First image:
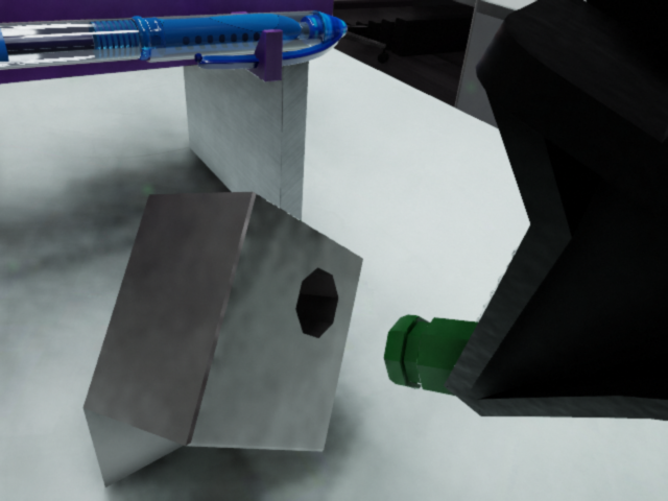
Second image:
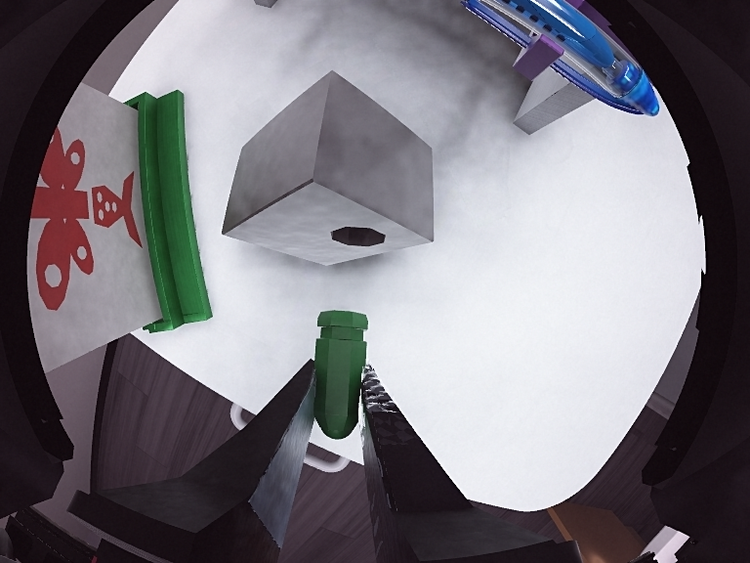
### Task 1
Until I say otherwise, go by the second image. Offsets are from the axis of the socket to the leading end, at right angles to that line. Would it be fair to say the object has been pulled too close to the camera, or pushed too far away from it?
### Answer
pushed
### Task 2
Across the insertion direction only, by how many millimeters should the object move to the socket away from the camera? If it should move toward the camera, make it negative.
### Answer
-8.9 mm
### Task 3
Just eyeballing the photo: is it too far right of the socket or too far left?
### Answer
It's too far left.
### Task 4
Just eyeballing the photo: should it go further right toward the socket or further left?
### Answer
It should go further right.
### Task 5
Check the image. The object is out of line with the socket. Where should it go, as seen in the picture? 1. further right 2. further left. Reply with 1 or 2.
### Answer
1
